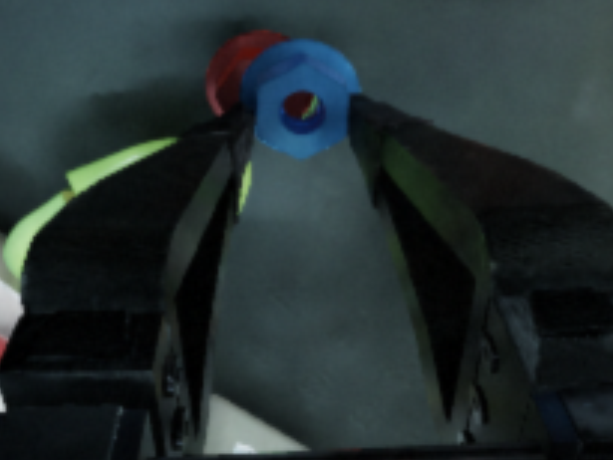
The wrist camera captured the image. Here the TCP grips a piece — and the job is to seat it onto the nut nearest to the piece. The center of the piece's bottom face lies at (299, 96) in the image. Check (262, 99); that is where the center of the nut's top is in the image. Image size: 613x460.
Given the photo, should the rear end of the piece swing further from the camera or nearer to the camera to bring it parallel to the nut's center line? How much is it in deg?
Further, 4 degrees

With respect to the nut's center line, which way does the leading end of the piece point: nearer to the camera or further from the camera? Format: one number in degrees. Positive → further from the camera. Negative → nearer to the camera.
4

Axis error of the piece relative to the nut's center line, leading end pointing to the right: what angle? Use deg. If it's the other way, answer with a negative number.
2
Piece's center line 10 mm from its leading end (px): (301, 108)
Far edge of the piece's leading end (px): (306, 151)
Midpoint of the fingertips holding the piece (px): (299, 108)
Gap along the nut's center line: 1.4 mm
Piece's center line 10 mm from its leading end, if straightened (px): (303, 110)
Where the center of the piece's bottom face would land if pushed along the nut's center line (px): (299, 94)
